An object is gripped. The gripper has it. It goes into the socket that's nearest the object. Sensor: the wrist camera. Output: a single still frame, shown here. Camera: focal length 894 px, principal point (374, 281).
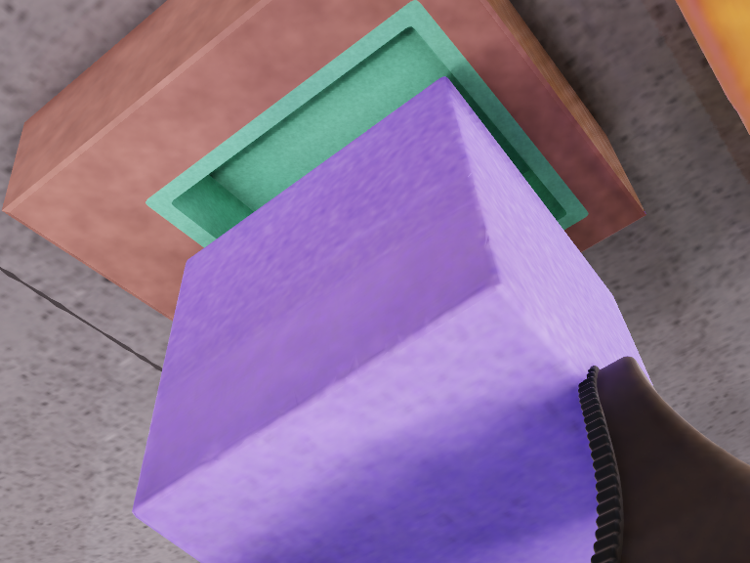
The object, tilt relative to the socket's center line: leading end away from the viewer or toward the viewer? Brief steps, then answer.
If it were straight, the object would be seen about 46° from end-on
It's seen about 36° from end-on
Its back end leans 46 - 36 = 10° toward the viewer, so its leading end points away from the viewer
Answer: Away

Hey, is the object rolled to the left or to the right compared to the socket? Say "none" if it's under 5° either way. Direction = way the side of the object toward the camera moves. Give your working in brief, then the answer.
Across its leading end, its midline runs from (287, 354) to (537, 193)
Matched to the socket, that would run from (288, 355) to (536, 192)
So it's rolled about 1° to the right
Answer: none

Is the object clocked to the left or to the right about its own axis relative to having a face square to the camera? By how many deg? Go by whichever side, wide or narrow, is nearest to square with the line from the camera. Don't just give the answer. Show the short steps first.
Across its leading end, its midline runs from (287, 354) to (537, 193)
Square to the camera, that would run from (253, 298) to (560, 257)
So it's rolled about 30° to the left
Answer: 30° left

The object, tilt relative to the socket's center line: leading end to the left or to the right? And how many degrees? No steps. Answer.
2° right
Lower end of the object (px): (405, 278)
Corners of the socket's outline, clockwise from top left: (168, 203), (411, 24), (569, 213), (353, 342)
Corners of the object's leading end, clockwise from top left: (183, 260), (444, 71), (615, 295), (376, 434)
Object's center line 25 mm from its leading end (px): (417, 364)
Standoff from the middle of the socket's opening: 21.7 mm
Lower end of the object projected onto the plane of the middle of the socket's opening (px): (390, 204)
